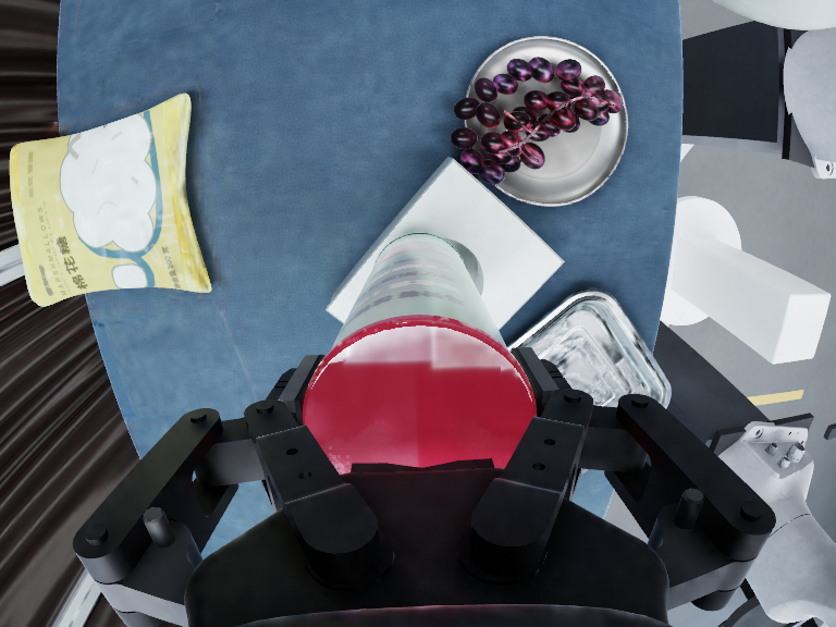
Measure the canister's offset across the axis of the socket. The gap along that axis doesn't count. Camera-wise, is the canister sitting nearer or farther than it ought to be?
nearer
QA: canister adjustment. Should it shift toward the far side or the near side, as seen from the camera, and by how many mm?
Far side, 5.9 mm
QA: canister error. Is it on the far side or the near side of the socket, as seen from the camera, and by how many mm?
Near side, 5.9 mm
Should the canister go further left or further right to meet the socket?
right
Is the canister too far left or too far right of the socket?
left
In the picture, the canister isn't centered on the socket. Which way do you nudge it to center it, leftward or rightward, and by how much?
Rightward, 12.3 mm
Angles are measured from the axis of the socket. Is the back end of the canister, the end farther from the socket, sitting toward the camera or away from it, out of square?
Toward the camera
